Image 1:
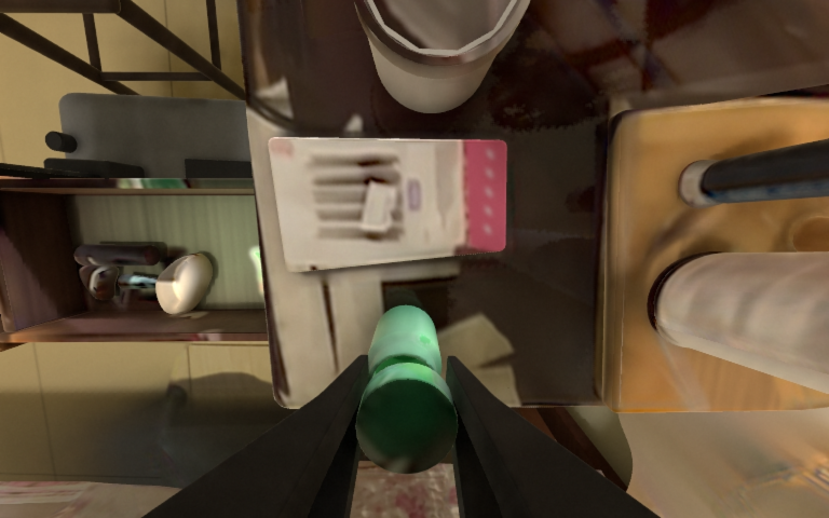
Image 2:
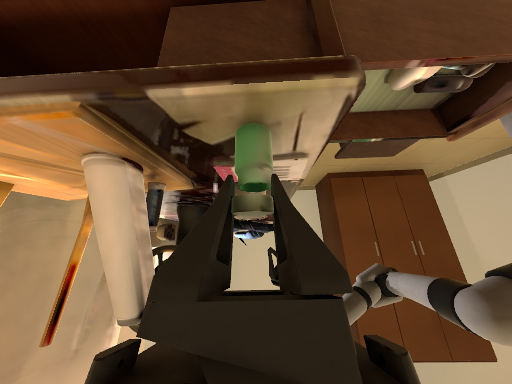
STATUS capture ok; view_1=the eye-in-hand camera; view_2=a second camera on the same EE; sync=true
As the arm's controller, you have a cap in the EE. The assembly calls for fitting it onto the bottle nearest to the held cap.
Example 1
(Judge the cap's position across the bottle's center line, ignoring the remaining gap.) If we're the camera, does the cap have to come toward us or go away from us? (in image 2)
away from us
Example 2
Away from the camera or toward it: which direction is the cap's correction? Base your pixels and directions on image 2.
Away from the camera.
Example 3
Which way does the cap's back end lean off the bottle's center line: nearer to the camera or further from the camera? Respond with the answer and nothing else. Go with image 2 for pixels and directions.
further
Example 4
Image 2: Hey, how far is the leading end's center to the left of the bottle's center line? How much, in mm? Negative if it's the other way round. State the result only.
+1.6
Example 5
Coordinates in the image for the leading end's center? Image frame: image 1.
x=407, y=405
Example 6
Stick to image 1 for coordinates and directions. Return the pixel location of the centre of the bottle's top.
x=402, y=385
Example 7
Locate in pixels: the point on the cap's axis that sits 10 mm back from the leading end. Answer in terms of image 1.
x=407, y=425
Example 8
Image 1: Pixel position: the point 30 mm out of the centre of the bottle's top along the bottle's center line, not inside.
x=399, y=454
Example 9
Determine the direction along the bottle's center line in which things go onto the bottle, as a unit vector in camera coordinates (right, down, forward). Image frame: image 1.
[-0.01, -0.15, 0.99]
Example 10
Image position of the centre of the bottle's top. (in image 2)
x=254, y=187
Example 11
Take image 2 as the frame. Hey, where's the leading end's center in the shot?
x=252, y=198
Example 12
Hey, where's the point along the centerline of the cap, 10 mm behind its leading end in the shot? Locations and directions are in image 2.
x=252, y=212
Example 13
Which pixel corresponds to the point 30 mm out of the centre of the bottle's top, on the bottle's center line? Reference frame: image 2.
x=255, y=229
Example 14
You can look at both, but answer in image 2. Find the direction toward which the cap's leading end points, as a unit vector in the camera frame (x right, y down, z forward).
[-0.01, -0.97, 0.24]
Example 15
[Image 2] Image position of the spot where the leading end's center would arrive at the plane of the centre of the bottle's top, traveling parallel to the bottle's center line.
x=252, y=187
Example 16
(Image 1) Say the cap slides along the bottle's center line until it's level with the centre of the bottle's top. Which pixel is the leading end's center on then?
x=407, y=390
